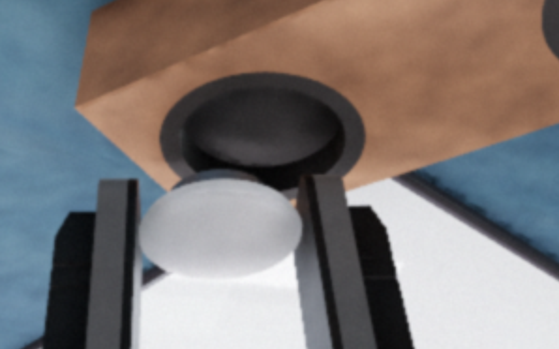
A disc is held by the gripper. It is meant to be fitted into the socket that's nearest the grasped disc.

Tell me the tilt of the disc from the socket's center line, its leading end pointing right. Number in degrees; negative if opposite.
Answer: -4
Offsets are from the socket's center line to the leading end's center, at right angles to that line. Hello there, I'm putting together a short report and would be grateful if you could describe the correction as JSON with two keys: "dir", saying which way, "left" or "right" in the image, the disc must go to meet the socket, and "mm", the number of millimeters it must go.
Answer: {"dir": "right", "mm": 8.3}
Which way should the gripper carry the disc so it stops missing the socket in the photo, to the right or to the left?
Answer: It should carry it to the right.
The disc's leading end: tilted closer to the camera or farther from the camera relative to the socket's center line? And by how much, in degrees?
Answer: 1° closer
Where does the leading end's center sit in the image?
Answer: (218, 200)
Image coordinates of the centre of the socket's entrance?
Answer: (262, 144)
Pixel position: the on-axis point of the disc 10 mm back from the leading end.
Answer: (221, 246)
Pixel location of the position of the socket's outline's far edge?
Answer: (260, 192)
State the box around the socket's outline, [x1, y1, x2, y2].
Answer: [179, 86, 344, 192]
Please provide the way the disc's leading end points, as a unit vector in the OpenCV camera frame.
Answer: [-0.06, -0.78, 0.62]
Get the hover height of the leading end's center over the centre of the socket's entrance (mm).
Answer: 13.8
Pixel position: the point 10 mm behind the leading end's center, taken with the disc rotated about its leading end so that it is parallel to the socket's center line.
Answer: (217, 246)
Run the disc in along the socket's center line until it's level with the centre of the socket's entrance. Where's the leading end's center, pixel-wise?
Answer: (219, 142)
